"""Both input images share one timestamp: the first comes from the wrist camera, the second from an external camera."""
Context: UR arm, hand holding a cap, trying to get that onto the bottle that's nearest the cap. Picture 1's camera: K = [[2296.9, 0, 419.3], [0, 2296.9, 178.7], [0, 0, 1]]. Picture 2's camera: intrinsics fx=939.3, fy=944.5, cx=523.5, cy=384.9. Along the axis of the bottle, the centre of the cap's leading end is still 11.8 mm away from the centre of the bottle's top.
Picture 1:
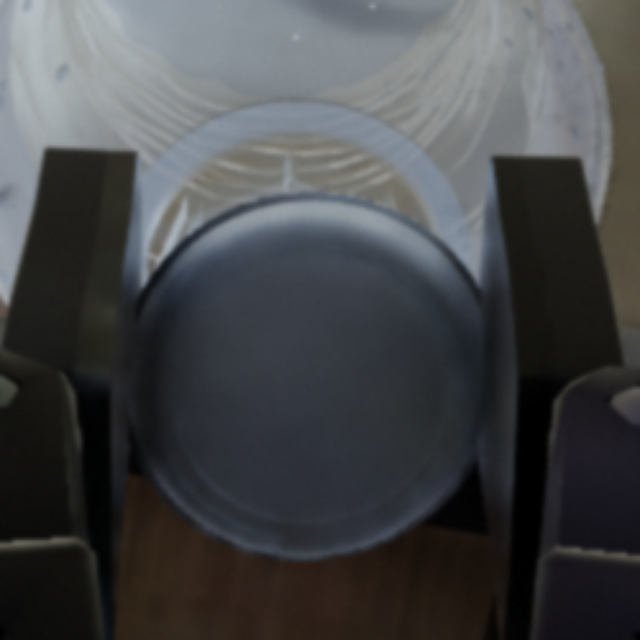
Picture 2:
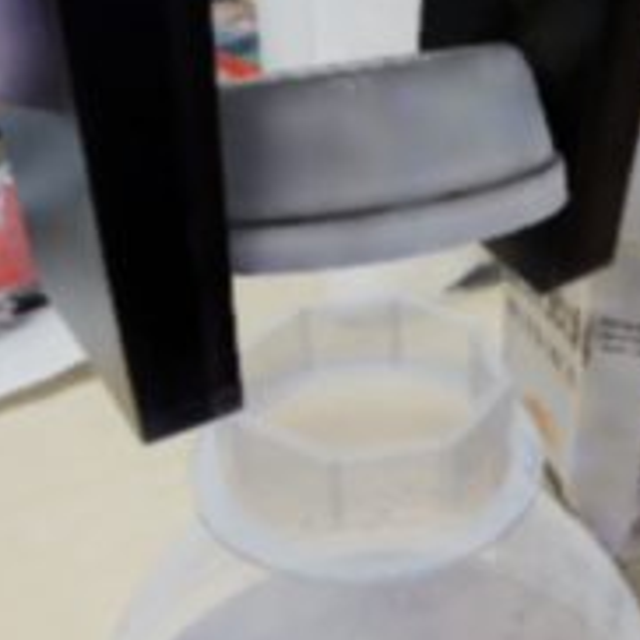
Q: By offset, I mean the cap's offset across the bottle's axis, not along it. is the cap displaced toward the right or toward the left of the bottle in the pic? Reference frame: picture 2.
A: toward the right
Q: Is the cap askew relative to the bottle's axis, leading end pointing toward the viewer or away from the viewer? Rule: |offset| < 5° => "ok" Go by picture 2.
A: Toward
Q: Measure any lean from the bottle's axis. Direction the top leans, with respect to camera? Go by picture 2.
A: Away from the camera.
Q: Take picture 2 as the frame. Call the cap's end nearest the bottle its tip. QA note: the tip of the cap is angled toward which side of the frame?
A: Right
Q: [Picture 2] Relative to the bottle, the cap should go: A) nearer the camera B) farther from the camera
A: A
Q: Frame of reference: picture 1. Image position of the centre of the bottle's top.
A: (289, 317)
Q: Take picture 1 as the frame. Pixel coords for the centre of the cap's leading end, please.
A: (311, 371)
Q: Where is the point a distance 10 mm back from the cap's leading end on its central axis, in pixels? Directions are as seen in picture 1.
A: (313, 381)
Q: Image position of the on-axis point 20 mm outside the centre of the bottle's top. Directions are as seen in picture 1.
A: (293, 409)
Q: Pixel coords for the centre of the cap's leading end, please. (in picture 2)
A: (379, 230)
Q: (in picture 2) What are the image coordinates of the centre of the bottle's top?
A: (368, 365)
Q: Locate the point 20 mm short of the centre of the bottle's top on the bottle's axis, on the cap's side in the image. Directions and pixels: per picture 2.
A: (355, 128)
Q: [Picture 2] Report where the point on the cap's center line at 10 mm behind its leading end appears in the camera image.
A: (351, 92)
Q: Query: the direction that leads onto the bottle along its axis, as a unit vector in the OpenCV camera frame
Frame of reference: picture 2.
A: [-0.05, 0.80, 0.59]
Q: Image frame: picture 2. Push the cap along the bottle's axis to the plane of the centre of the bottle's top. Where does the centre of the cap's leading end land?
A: (384, 359)
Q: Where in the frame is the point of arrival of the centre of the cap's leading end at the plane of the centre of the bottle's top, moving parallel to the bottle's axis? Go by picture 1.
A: (307, 318)
